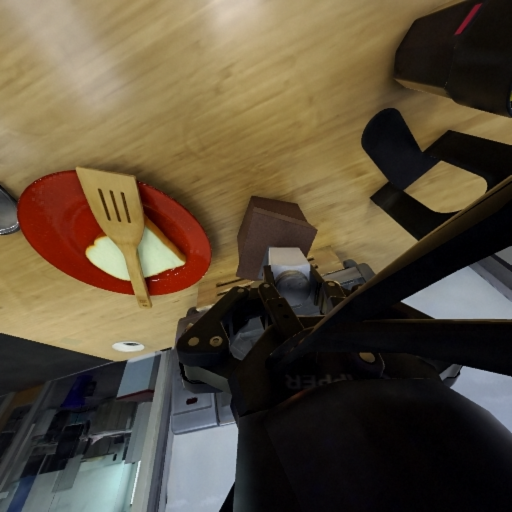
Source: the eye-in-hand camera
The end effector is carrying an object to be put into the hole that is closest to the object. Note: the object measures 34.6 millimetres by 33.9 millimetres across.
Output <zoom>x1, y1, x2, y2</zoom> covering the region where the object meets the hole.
<zoom>240, 190, 370, 320</zoom>
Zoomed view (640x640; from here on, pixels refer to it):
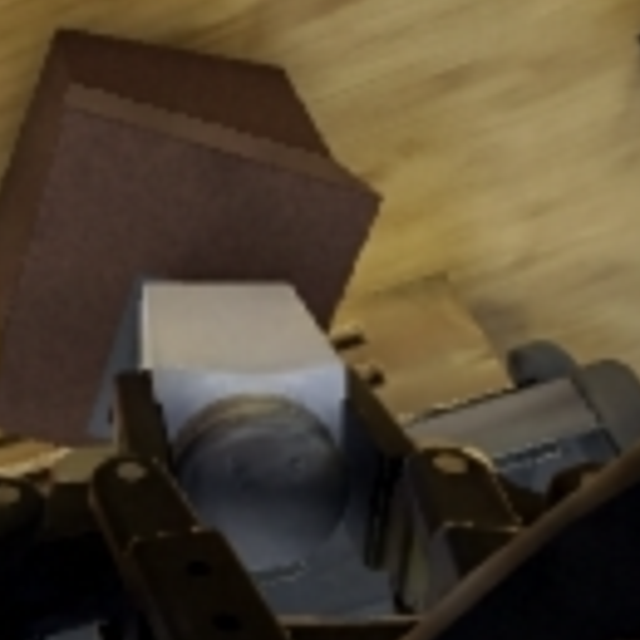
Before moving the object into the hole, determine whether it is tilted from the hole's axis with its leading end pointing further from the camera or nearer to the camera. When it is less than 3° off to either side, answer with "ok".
ok
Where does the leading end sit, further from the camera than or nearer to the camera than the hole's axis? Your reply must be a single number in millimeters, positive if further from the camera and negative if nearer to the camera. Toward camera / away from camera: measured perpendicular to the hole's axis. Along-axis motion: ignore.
-15
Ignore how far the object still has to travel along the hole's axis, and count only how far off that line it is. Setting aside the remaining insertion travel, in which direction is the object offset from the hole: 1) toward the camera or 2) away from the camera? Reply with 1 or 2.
1
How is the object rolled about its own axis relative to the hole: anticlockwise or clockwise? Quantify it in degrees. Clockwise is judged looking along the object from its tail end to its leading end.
anticlockwise, 16.1°
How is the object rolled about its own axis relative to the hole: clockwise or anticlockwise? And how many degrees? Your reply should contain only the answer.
anticlockwise, 16.1°
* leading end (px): (212, 352)
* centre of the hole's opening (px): (196, 378)
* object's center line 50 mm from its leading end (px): (244, 451)
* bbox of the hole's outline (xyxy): [105, 291, 291, 459]
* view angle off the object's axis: 22.5°
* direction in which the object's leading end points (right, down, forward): [0.02, -0.34, 0.94]
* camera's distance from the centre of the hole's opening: 23.8 cm
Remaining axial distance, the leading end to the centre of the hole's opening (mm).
Unclear at this size: probably 3 to 28 mm. A closer look would settle it.
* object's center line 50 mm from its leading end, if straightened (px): (245, 457)
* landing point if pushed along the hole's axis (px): (203, 321)
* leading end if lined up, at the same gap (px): (205, 412)
